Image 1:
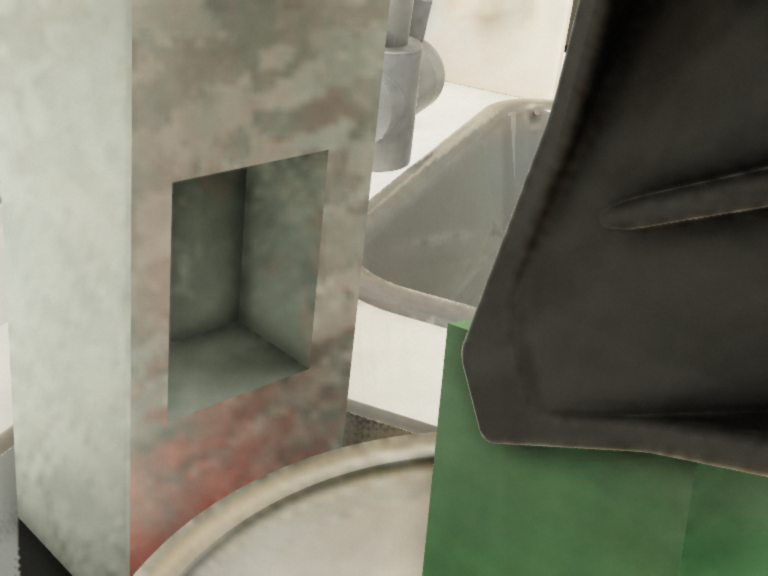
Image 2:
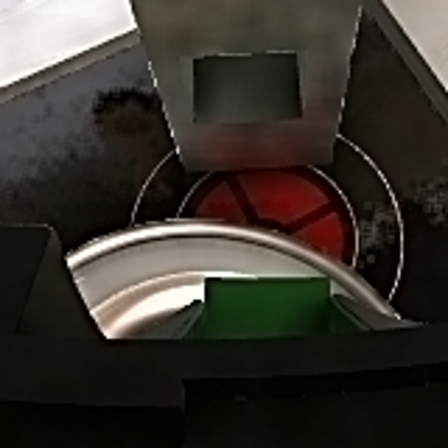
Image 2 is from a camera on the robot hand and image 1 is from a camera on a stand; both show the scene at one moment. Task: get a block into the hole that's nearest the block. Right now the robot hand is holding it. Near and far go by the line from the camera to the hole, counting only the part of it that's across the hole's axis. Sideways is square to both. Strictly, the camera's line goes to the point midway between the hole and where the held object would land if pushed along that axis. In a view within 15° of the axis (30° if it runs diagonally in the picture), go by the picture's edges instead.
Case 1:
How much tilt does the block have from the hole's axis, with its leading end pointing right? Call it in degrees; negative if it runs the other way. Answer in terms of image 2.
+0.9
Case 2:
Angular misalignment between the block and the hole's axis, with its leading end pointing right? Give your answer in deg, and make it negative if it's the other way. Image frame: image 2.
+0.9
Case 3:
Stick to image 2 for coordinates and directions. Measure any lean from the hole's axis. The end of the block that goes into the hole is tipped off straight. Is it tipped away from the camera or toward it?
away
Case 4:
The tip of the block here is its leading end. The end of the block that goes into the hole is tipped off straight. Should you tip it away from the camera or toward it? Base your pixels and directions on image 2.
toward
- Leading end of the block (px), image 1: (500, 445)
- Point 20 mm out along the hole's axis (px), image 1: (324, 334)
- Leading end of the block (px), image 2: (258, 306)
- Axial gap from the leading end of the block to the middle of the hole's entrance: 57.1 mm
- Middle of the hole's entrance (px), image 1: (248, 285)
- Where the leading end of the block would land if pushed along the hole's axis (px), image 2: (246, 90)
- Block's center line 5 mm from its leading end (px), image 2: (259, 325)
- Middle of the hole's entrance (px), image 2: (245, 91)
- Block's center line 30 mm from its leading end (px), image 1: (689, 528)
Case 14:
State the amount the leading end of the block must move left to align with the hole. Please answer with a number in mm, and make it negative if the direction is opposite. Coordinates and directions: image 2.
+0.2
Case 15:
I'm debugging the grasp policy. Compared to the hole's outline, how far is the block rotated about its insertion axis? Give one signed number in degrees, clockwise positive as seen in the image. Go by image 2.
7.8°
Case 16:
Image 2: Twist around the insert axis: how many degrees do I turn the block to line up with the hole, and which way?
7.8°, counterclockwise
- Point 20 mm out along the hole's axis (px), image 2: (249, 162)
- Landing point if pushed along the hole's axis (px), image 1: (249, 284)
